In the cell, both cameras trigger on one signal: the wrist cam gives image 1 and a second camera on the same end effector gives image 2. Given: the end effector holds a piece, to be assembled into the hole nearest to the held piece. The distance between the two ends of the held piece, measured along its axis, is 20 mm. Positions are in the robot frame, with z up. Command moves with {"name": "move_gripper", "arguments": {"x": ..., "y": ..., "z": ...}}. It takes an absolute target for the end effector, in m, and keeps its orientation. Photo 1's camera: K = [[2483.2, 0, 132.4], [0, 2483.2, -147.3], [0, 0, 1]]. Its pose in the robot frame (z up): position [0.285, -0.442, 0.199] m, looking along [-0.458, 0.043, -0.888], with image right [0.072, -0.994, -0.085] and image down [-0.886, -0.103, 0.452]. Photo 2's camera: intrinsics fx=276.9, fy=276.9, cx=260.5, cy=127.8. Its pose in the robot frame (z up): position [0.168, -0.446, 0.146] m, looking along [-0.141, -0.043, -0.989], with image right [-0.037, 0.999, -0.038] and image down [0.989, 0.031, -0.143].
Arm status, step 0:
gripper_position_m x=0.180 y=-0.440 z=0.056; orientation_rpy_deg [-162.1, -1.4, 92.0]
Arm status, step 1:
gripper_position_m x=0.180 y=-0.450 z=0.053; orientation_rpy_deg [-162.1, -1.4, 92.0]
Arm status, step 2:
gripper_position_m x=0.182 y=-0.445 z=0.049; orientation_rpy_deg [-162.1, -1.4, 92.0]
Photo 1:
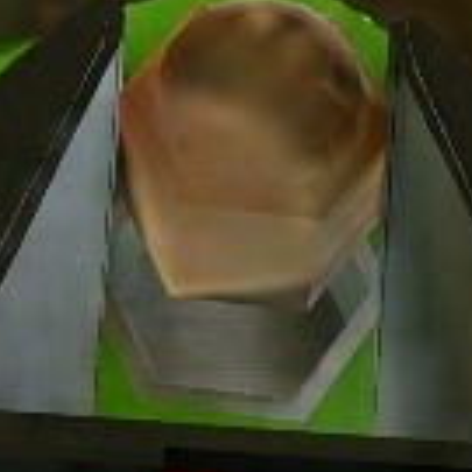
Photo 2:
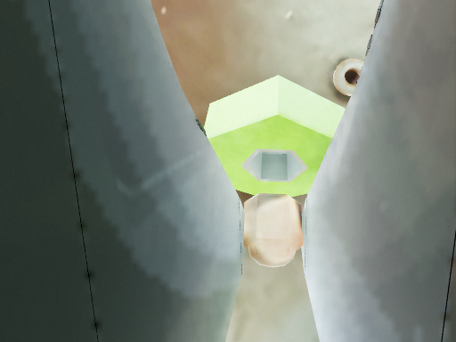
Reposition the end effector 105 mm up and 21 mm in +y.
{"name": "move_gripper", "arguments": {"x": 0.182, "y": -0.424, "z": 0.154}}
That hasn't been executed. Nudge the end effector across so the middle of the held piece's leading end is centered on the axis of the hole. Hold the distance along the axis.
{"name": "move_gripper", "arguments": {"x": 0.182, "y": -0.445, "z": 0.049}}
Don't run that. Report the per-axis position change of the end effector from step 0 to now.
x=0.002 y=-0.005 z=-0.007
